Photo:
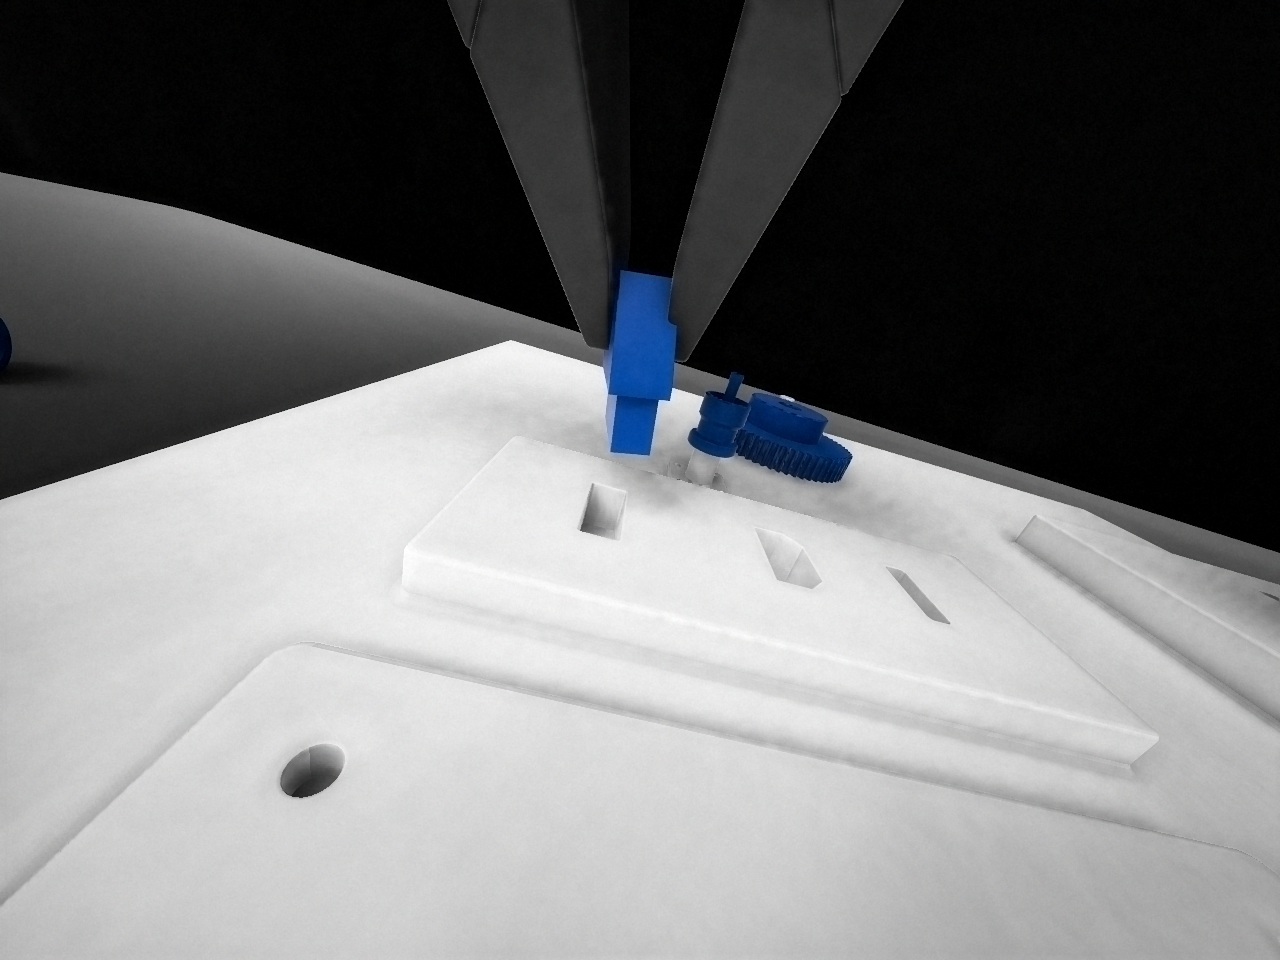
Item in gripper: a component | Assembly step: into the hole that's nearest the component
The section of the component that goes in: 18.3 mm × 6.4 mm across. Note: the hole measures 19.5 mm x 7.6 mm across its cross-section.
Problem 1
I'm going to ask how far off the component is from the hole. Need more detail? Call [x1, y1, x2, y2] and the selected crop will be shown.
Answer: [510, 250, 920, 660]
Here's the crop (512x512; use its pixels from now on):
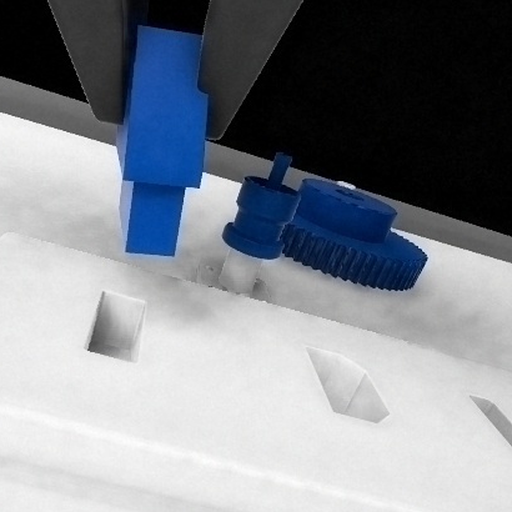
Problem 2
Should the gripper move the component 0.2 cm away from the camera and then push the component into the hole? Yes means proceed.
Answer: No. That move goes the wrong way. Swing the component's upper end 7.8 deg right, pivoting on its lower end. Roll it 9.2 deg clockwise, as seen from its upper end. Move the component 0.2 cm towards the camera. Then guide it straight in.
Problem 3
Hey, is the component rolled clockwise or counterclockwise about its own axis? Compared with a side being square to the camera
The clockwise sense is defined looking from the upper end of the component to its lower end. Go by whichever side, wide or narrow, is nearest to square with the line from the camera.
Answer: Counterclockwise
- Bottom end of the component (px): [143, 230]
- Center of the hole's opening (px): [119, 322]
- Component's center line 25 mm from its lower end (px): [169, 40]
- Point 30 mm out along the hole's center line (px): [175, 124]
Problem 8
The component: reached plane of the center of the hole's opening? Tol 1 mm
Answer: No
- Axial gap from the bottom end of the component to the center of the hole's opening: 1.4 cm
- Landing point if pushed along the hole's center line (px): [119, 315]
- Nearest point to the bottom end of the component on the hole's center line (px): [143, 234]
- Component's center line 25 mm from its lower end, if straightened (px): [195, 46]
